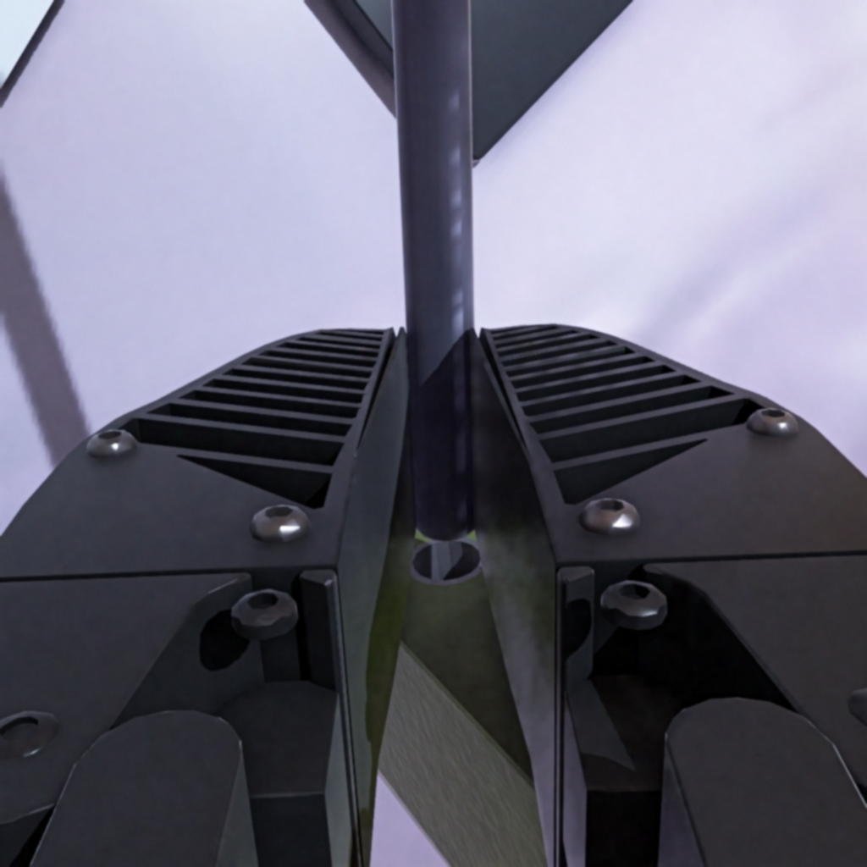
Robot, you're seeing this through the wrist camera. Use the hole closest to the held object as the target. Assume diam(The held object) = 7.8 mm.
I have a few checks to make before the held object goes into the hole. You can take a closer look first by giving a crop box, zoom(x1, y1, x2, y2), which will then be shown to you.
zoom(240, 260, 670, 690)
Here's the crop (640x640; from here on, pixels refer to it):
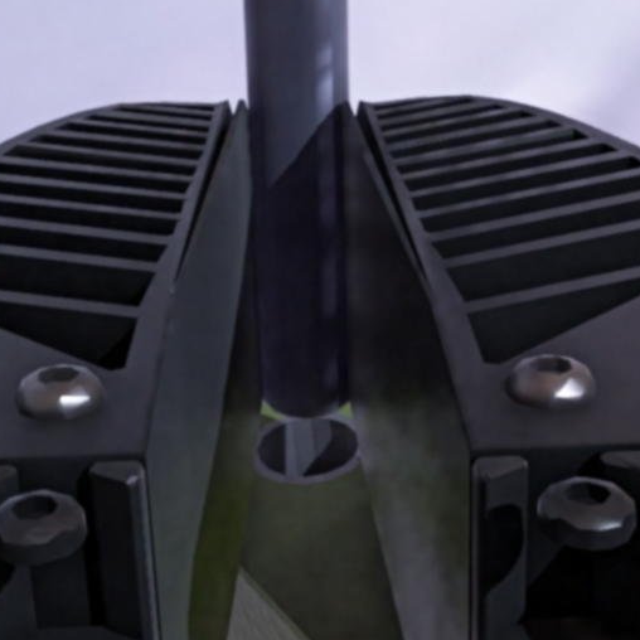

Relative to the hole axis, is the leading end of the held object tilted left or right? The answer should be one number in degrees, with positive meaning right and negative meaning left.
-5

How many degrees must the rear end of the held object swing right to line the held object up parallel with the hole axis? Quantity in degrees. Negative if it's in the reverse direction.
-5

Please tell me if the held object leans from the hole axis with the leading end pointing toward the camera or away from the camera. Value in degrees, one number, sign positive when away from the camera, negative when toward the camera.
-3

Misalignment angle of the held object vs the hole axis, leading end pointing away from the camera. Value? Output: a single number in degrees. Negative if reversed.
-3

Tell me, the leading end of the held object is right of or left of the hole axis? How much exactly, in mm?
right, 0.4 mm

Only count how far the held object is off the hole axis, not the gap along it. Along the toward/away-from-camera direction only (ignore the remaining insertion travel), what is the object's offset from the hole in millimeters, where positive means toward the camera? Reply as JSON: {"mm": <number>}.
{"mm": 4.5}

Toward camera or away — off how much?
4.5 mm toward the camera.
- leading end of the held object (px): (307, 400)
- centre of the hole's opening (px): (308, 446)
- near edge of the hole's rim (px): (311, 476)
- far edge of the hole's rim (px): (304, 417)
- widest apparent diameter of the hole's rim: 101 px
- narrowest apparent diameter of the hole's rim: 58 px
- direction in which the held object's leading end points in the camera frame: [0.03, 0.91, 0.41]
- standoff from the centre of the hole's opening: 7.8 mm
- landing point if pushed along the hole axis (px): (316, 474)
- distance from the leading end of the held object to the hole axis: 4.5 mm
